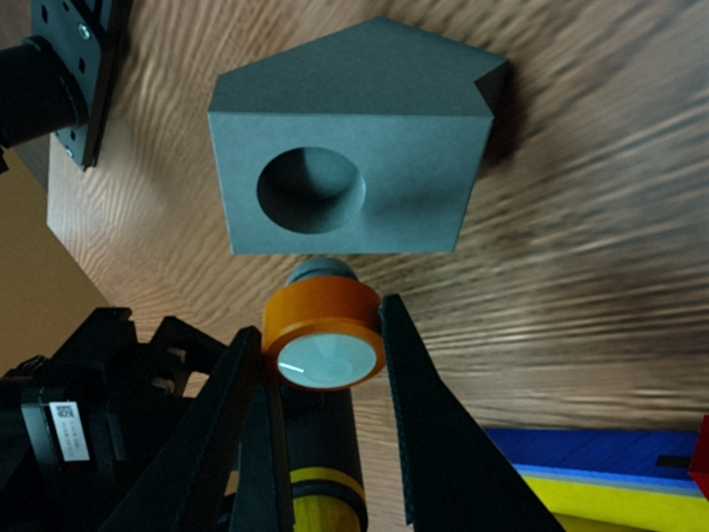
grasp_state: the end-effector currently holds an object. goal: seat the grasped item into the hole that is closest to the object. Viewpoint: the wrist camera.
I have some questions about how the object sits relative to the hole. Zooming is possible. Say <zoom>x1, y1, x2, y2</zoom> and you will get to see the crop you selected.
<zoom>90, 100, 440, 450</zoom>
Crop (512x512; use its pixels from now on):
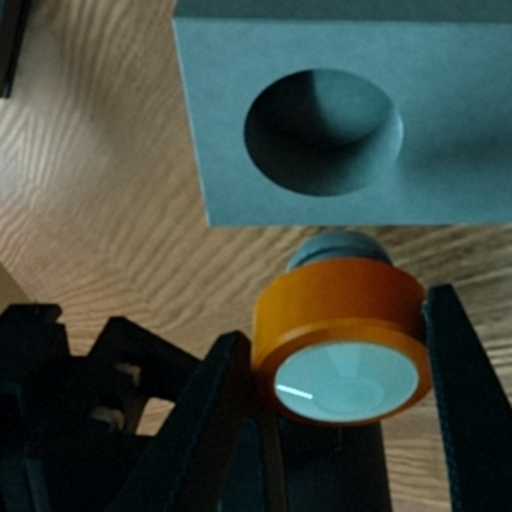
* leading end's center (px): [340, 261]
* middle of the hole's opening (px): [323, 138]
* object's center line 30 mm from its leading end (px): [348, 396]
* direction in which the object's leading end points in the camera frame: [-0.09, -0.72, 0.69]
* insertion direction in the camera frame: [-0.08, -0.71, 0.69]
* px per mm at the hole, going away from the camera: 3.8
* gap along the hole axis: 26 mm
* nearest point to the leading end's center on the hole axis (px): [326, 224]
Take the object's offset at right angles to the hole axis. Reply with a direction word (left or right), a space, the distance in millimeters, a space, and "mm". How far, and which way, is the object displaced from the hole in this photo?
right 2 mm
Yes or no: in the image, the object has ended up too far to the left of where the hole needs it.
No
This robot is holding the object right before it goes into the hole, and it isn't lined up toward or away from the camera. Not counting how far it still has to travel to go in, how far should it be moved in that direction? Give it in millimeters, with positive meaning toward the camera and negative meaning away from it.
+10 mm
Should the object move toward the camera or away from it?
toward
